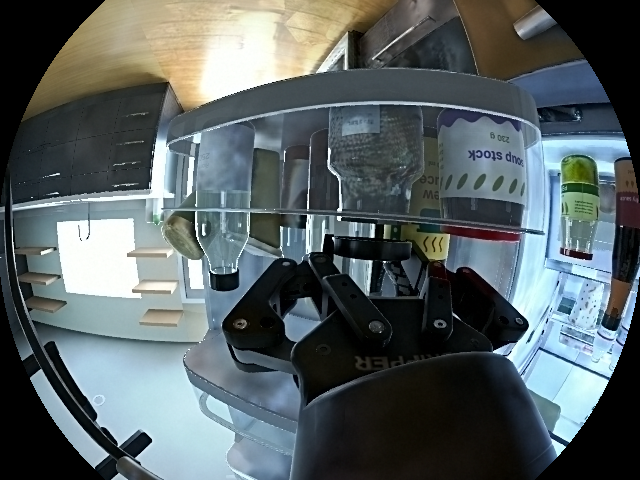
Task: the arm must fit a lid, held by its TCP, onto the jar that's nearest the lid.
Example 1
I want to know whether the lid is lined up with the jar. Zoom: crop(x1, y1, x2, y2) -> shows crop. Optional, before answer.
crop(290, 150, 440, 300)
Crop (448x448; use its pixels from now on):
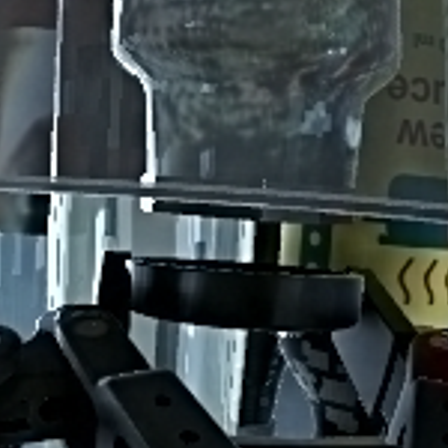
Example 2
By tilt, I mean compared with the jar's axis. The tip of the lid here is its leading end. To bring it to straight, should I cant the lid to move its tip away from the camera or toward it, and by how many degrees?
Tip toward the camera, 4.5°
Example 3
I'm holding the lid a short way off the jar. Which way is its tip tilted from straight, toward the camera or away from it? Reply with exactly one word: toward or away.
away
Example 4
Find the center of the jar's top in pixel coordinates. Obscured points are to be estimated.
[248, 215]
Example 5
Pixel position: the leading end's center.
[244, 265]
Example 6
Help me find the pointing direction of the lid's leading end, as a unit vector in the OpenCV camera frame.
[0.06, -1.00, -0.06]
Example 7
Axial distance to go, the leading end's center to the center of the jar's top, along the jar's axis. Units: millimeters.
12 mm
